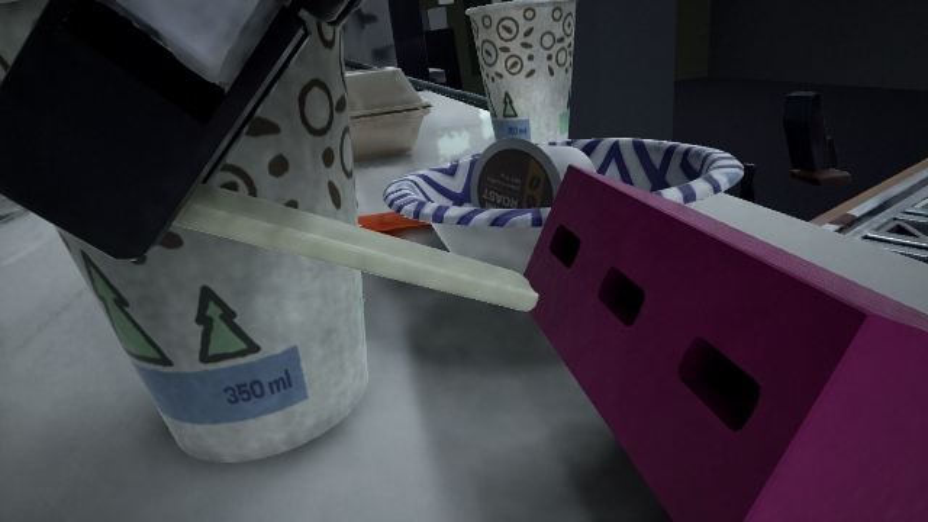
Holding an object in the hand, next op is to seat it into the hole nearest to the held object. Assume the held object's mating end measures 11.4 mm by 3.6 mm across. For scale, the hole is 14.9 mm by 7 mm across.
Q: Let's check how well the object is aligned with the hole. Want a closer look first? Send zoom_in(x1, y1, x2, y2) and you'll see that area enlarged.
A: zoom_in(270, 50, 690, 470)
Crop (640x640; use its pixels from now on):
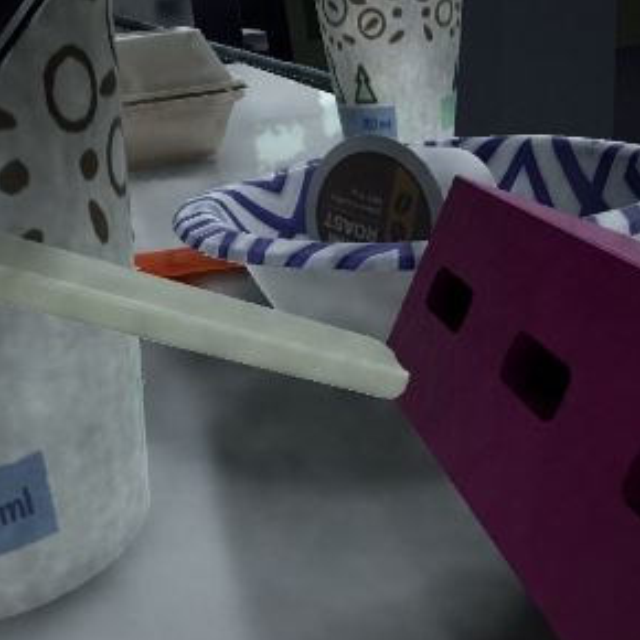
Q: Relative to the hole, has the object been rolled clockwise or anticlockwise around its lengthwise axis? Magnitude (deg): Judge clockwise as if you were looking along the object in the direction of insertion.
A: Clockwise, 1 degree
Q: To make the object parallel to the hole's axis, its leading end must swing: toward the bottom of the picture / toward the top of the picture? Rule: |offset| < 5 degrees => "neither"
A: neither
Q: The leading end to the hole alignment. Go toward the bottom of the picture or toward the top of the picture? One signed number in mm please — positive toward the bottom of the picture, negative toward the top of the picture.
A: -4.1
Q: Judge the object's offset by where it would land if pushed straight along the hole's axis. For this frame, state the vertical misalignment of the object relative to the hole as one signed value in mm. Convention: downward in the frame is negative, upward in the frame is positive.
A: -4.1 mm
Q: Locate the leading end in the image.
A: x=397, y=371
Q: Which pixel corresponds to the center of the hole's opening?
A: x=533, y=374
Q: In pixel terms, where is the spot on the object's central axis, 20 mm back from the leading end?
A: x=227, y=326
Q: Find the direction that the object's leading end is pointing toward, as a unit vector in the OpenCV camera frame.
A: [0.93, 0.26, 0.28]
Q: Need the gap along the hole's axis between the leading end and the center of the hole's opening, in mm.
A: 17.2 mm
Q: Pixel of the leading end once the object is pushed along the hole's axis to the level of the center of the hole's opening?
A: x=527, y=408
